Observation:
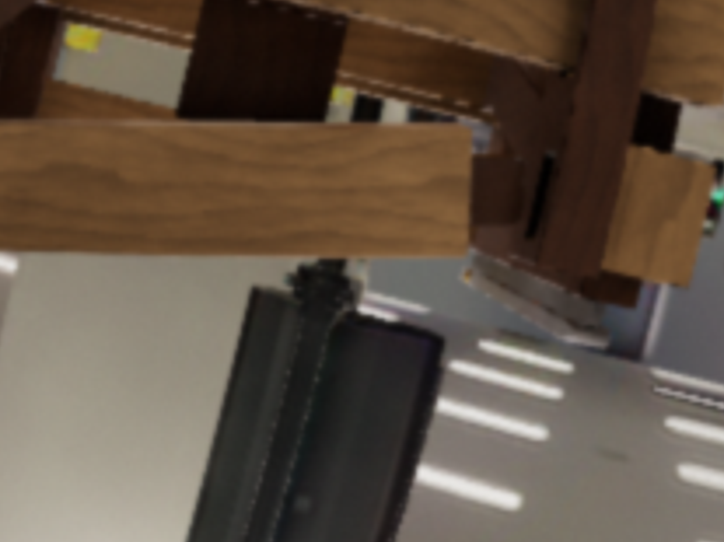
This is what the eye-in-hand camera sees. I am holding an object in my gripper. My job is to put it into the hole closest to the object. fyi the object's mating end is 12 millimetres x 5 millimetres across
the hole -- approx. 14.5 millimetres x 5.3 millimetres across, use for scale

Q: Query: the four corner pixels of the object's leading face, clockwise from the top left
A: [519, 155], [526, 158], [523, 224], [517, 219]
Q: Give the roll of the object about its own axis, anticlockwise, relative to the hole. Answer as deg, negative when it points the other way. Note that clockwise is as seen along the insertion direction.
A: -6
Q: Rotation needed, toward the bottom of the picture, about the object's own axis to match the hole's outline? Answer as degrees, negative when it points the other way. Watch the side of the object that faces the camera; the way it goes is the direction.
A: -6
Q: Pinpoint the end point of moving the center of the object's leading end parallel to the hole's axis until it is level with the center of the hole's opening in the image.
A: [540, 194]
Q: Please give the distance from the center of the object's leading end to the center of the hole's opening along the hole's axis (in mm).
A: 3.6 mm
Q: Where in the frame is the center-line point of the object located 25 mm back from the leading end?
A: [380, 189]
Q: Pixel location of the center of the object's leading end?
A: [521, 189]
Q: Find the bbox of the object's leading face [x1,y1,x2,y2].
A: [517, 155, 526, 224]
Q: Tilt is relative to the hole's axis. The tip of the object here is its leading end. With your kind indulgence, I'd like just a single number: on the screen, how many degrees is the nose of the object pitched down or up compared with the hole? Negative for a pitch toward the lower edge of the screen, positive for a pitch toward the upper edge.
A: +13°
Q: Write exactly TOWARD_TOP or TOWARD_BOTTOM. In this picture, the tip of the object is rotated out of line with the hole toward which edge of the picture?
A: TOWARD_TOP
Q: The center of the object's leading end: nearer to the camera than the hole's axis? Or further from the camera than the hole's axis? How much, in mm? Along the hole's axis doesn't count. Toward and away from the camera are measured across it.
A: Can't tell exactly from this view: somewhere between 2.0 mm nearer and 8.0 mm further. A closer look or another angle would help.
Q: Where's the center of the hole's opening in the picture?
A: [540, 195]
